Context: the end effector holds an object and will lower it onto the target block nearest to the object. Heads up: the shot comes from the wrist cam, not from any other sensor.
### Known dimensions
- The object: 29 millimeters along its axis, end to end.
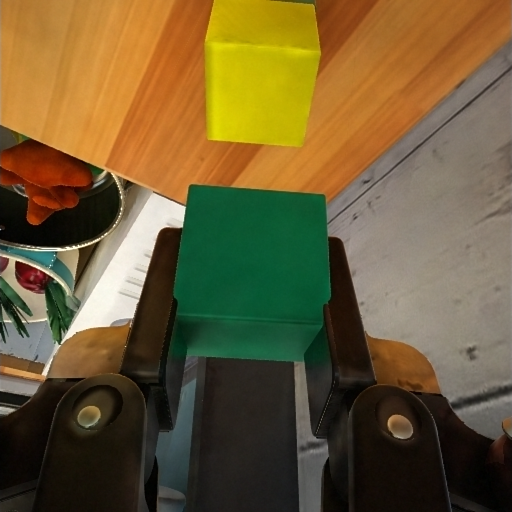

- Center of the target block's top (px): [258, 100]
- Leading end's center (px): [253, 224]
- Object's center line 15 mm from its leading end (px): [250, 280]
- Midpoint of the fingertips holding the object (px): [251, 256]
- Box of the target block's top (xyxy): [203, 41, 322, 148]
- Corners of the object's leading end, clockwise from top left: [188, 182], [326, 192], [303, 256], [196, 248]
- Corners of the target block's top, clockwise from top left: [203, 41], [322, 52], [302, 148], [206, 140]
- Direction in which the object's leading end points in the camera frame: [0.04, -0.88, 0.46]
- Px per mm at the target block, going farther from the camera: 3.3
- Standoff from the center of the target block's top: 36 mm
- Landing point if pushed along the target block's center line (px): [257, 133]
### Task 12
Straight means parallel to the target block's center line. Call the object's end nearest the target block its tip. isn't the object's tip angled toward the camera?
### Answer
yes
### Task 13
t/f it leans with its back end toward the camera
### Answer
false
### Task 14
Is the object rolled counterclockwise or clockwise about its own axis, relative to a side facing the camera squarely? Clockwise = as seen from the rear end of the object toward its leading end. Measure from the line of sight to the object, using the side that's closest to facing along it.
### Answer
Clockwise
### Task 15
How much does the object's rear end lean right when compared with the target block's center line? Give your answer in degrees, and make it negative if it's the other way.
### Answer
0
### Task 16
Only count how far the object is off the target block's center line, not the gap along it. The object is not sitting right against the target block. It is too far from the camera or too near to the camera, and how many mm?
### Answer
Too far from the camera, by 11 mm.
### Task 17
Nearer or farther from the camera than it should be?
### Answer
farther
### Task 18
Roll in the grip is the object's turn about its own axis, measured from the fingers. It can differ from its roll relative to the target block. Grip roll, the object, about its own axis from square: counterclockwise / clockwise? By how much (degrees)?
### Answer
0 degrees
